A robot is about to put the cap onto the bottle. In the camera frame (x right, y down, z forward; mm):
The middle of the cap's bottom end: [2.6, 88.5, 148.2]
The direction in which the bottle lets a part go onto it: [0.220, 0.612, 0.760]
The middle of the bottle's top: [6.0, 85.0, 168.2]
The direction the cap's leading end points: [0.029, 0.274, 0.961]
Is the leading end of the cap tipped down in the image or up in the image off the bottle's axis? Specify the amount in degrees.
23° up
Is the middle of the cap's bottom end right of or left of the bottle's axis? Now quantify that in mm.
0.4 mm left
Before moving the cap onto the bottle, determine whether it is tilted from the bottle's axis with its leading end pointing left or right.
Left
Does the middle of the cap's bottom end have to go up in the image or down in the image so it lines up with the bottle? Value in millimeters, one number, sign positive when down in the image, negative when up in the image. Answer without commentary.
-15.3
